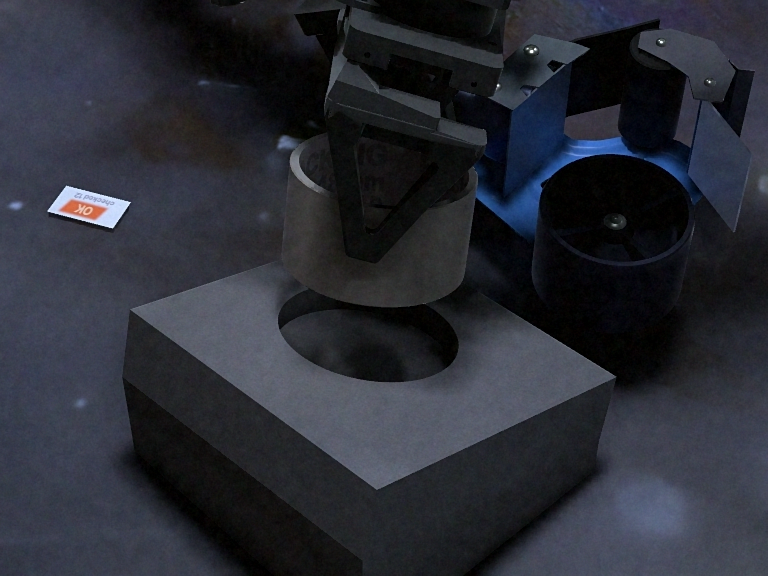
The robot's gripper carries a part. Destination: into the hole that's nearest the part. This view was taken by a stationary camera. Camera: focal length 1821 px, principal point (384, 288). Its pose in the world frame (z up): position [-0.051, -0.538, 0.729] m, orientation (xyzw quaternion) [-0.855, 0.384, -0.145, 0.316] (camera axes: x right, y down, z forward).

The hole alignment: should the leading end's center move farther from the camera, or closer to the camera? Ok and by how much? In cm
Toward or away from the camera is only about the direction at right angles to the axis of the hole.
0.45 cm closer

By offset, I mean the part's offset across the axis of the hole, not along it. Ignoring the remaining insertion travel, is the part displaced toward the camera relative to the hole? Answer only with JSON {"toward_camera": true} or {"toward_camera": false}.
{"toward_camera": false}

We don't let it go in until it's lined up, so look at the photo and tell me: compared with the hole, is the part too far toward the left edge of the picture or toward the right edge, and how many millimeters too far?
Toward the left edge, 3.9 mm

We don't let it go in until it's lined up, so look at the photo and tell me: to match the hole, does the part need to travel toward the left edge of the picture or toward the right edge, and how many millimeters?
Toward the right edge, 3.9 mm

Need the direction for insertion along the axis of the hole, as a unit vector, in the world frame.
[-0.35, -0.10, -0.93]

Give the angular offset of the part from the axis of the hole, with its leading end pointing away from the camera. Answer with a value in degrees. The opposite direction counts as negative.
-0.7

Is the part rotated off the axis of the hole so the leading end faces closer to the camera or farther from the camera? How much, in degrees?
0.7 degrees closer

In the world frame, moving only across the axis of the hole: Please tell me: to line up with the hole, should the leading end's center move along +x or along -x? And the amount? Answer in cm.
0.13 cm -x

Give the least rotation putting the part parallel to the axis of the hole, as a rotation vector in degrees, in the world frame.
[3, 1, -1]

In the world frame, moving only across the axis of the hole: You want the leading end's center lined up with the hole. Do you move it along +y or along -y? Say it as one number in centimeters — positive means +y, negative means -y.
-0.57

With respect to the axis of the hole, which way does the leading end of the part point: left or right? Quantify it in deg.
3.5 degrees right

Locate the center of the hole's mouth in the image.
(368, 331)

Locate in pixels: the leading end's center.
(373, 262)

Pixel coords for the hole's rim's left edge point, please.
(278, 314)

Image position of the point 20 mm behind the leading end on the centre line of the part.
(377, 223)

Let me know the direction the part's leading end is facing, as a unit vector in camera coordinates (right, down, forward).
[-0.11, 0.87, 0.48]

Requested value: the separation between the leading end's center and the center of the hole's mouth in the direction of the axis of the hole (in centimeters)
3.39

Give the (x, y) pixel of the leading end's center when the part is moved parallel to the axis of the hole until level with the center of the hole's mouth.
(361, 324)
